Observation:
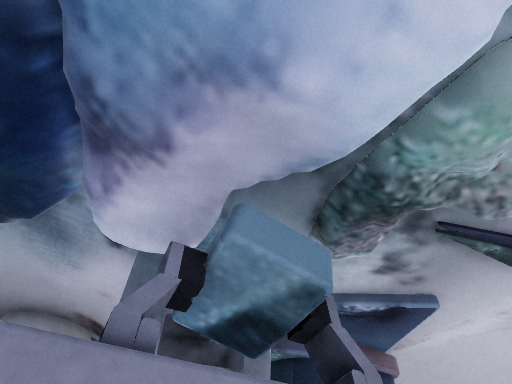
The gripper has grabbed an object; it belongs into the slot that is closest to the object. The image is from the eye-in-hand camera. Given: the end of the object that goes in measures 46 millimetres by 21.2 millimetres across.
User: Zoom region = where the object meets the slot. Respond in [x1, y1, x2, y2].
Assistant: [80, 184, 280, 384]
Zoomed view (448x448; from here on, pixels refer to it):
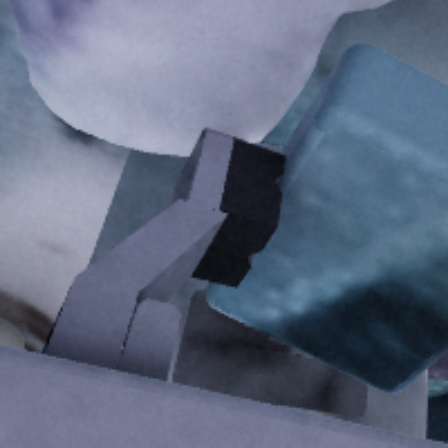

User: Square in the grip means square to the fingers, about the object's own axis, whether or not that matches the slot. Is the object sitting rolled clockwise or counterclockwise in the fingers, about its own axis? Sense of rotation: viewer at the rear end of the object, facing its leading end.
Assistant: clockwise

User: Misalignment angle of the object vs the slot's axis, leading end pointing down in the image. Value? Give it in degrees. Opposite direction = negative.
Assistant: 10

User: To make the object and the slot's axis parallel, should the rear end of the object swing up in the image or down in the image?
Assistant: down

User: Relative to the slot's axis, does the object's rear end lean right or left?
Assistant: right

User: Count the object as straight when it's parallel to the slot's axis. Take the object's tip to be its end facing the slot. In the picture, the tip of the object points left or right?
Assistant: left

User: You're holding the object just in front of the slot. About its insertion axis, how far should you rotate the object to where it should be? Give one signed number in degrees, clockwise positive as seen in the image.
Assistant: -13°

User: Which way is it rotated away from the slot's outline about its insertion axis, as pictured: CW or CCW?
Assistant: CW

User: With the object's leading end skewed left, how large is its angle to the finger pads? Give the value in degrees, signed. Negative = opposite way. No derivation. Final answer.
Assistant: -1
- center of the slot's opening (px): (278, 352)
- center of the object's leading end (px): (312, 309)
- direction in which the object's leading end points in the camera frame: [-0.45, 0.71, 0.54]
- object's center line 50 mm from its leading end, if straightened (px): (393, 209)
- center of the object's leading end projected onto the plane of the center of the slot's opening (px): (277, 353)
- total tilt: 12°
